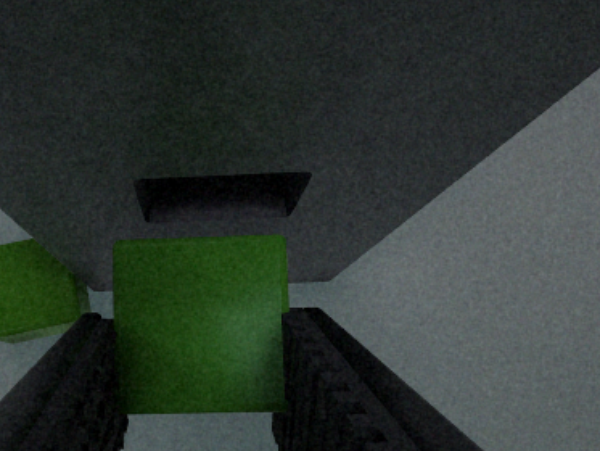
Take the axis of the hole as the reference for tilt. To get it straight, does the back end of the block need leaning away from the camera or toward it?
Toward the camera

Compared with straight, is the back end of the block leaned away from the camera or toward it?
Away from the camera

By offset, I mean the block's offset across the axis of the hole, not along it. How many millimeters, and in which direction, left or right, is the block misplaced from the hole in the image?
4.1 mm, left

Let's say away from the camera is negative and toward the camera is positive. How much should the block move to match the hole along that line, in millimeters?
+1.5 mm

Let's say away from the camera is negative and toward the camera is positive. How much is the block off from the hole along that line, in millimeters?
-1.5 mm

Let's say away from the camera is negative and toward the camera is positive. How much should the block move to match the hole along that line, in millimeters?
+1.5 mm
